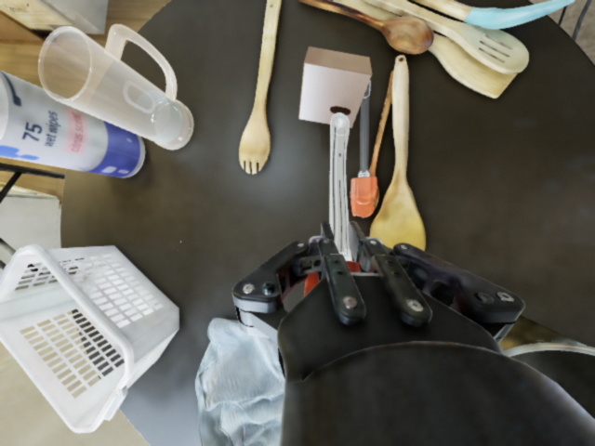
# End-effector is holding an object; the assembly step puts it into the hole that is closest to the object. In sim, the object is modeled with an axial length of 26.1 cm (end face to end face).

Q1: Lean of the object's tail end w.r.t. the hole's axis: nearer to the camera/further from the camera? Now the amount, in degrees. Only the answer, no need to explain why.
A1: 13 degrees further

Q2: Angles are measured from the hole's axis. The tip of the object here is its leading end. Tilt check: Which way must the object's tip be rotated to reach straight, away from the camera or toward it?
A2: The tip must be rotated 13° away from the camera.
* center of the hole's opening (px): (340, 110)
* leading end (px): (339, 114)
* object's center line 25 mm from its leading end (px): (339, 130)
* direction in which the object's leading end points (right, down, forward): [0.08, -0.95, 0.30]
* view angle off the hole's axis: 27 degrees
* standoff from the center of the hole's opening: 5.8 mm
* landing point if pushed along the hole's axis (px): (339, 111)
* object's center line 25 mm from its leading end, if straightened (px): (339, 126)
